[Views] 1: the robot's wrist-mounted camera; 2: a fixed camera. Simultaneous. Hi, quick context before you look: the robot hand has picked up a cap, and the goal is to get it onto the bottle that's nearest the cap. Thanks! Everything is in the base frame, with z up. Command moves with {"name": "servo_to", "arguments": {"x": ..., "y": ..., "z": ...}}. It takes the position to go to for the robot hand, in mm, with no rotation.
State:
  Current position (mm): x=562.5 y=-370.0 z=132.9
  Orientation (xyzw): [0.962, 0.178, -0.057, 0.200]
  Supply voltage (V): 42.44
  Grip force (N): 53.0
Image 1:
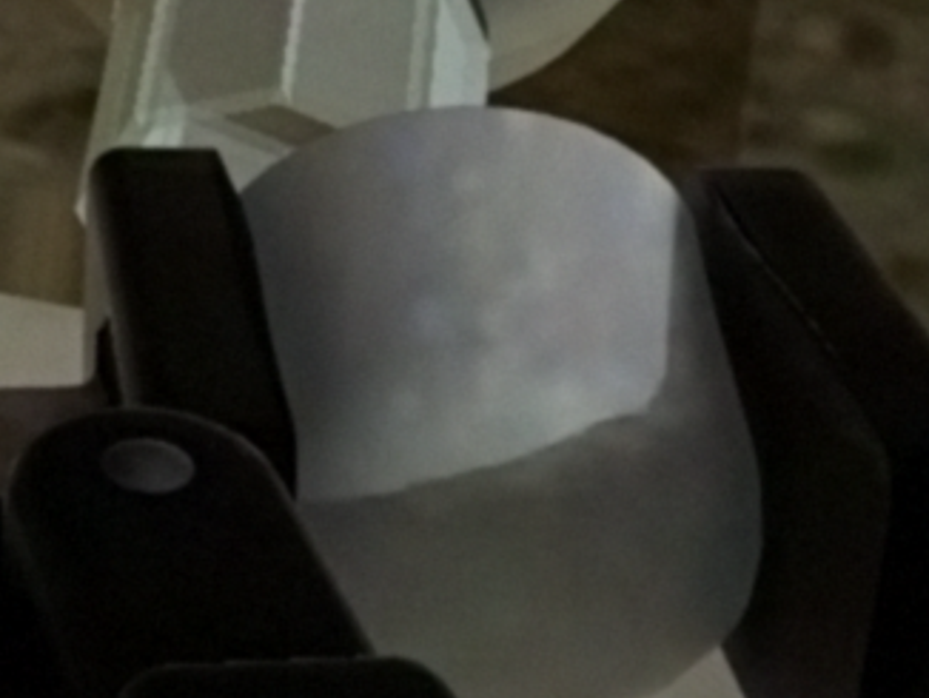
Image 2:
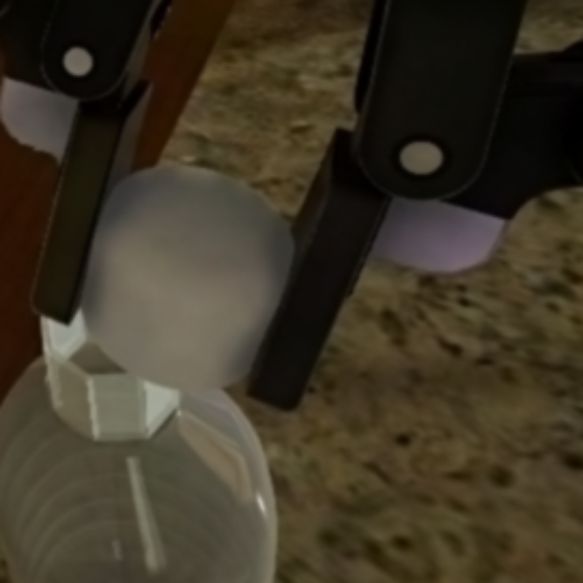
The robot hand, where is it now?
x=562.5 y=-370.0 z=132.9
